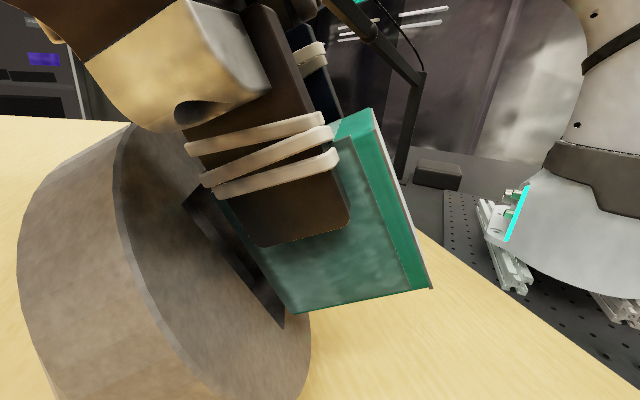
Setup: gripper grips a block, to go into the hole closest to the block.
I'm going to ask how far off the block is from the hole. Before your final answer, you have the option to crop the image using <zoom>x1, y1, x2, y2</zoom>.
<zoom>110, 50, 460, 400</zoom>
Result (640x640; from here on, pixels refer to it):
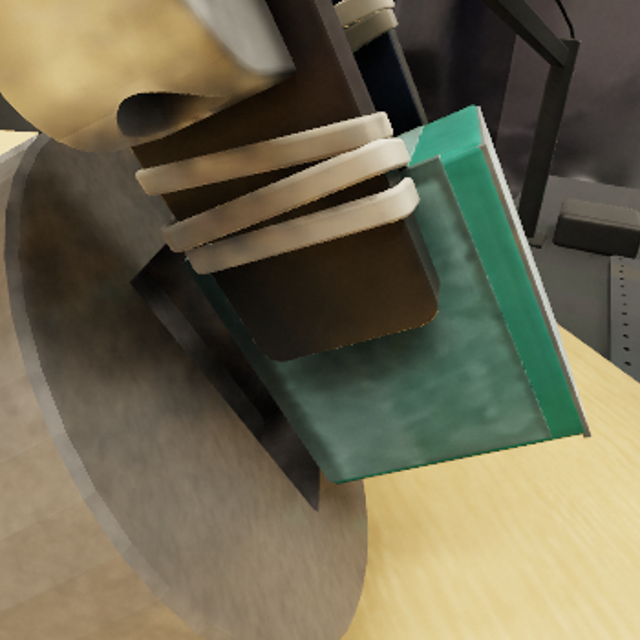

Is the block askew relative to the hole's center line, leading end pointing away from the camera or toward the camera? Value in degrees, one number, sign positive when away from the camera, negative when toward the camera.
+13

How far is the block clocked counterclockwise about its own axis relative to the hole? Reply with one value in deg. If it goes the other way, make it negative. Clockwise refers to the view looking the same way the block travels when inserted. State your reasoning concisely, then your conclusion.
Across its leading end, its midline runs from (228, 222) to (351, 424)
Matched to the hole, that would run from (226, 224) to (352, 421)
So it's rolled about 2° clockwise
So: -2

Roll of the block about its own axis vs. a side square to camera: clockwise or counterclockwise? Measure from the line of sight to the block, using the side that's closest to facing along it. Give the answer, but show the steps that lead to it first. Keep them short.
Across its leading end, its midline runs from (228, 222) to (351, 424)
Square to the camera, that would run from (258, 213) to (334, 456)
So it's rolled about 26° counterclockwise
So: counterclockwise

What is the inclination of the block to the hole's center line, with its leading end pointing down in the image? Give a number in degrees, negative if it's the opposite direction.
-8

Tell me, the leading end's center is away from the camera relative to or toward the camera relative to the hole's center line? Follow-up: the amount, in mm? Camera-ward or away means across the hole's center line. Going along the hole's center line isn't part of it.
0.1 mm toward
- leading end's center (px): (295, 332)
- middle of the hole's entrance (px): (252, 353)
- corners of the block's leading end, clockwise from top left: (181, 262), (262, 193), (365, 375), (333, 489)
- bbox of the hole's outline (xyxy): [129, 211, 320, 516]
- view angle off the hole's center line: 68°
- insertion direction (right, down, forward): [-0.89, 0.45, 0.08]
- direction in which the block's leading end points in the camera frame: [-0.90, 0.31, 0.31]
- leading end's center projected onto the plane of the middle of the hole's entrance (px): (252, 354)
